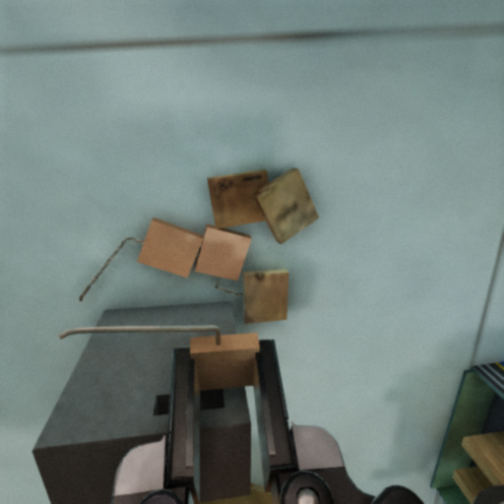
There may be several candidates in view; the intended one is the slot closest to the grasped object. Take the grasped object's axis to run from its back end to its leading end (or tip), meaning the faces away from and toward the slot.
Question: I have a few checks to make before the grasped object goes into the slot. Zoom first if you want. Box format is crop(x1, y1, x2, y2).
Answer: crop(130, 220, 370, 460)
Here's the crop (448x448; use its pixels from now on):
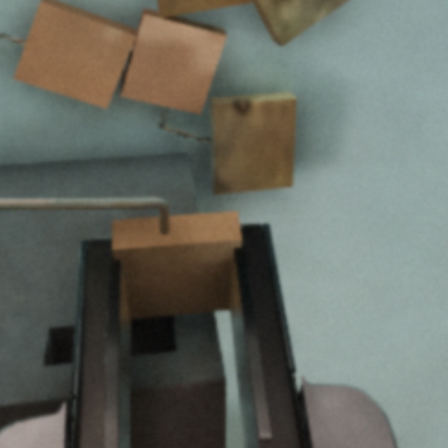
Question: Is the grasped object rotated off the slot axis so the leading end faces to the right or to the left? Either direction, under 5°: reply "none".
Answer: none
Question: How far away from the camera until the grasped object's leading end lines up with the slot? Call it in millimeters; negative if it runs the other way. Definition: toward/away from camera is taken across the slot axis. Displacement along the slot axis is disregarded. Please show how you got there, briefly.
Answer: Leading end at (179, 300), slot at (111, 339)
Gap along the axis ≈ 6.5 mm
Pushed straight in, it lands at (180, 326)
Its miss has a component of 4.6 px further from the camera
Scale that way ≈ 4.06 px/mm
Offset = 4.6 / 4.06 = 1.1 mm
So: -1.1
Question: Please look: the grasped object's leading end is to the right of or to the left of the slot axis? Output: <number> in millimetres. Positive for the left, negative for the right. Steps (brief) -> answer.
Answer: Leading end at (179, 300), slot at (111, 339)
Gap along the axis ≈ 6.5 mm
Pushed straight in, it lands at (180, 326)
Its miss has a component of 69.1 px to the right
Scale that way ≈ 5.23 px/mm
Offset = 69.1 / 5.23 = 13.2 mm
So: -13.2
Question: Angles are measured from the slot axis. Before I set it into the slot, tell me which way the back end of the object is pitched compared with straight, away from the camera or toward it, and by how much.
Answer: Toward the camera by 20°
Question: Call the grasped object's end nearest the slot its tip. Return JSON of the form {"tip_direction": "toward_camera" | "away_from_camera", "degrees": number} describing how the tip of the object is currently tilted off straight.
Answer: {"tip_direction": "away_from_camera", "degrees": 20}
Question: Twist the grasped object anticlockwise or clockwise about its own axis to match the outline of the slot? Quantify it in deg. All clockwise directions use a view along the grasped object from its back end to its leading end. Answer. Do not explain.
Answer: anticlockwise, 2°
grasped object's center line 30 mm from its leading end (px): (176, 211)
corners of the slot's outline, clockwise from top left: (48, 328), (174, 314), (177, 351), (42, 366)
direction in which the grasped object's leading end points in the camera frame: [-0.04, 0.74, 0.67]
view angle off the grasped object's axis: 26°
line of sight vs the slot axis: 44°
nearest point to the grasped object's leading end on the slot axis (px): (109, 313)
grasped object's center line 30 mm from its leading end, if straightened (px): (175, 166)
